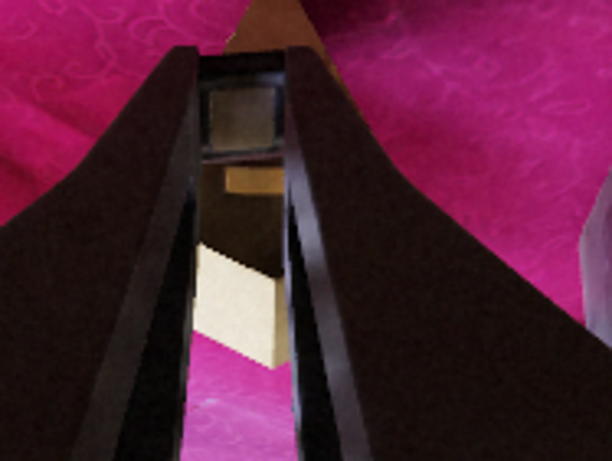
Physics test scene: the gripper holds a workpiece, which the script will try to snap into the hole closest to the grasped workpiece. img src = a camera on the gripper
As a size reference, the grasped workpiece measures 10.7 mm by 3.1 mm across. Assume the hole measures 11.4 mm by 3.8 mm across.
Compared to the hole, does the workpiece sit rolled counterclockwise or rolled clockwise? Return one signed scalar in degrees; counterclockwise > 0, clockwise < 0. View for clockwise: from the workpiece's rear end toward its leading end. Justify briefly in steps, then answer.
Across its leading end, its midline runs from [196, 156] to [286, 148]
Matched to the hole, that would run from [196, 151] to [287, 152]
So it's rolled about 7° counterclockwise
Answer: 7

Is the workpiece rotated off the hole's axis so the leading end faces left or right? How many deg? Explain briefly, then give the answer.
Leading end at [241, 152]
10 mm back along its center line: [240, 97]
If it were straight, that would be at [240, 98]
The difference has a component of 0.3 px right
At about 9.03 px/mm, that's 0.3 / 9.03 = 0.0 mm
Its rear end leans asin(0.0 / 10) = 0° that way
Answer: 0°

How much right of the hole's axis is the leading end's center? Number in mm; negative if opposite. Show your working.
Leading end at [241, 152], hole at [274, 181]
Gap along the axis ≈ 3.0 mm
Pushed straight in, it lands at [241, 167]
Its miss has a component of 32.8 px left
Scale that way ≈ 8.44 px/mm
Offset = 32.8 / 8.44 = 3.9 mm
Answer: -3.9

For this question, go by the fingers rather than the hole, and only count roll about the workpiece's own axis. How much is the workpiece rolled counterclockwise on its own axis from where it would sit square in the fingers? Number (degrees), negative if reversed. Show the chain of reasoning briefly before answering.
Across its leading end, its midline runs from [196, 156] to [286, 148]
Square in the fingers, that would run from [196, 152] to [287, 152]
So it's rolled about 7° counterclockwise
Answer: 7

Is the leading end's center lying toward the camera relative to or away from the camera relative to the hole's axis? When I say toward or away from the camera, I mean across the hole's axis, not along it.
away

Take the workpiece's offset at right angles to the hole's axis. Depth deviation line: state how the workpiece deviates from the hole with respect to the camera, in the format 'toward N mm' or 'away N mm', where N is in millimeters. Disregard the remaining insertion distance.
away 2.0 mm

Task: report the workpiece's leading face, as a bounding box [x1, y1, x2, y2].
[195, 139, 288, 165]
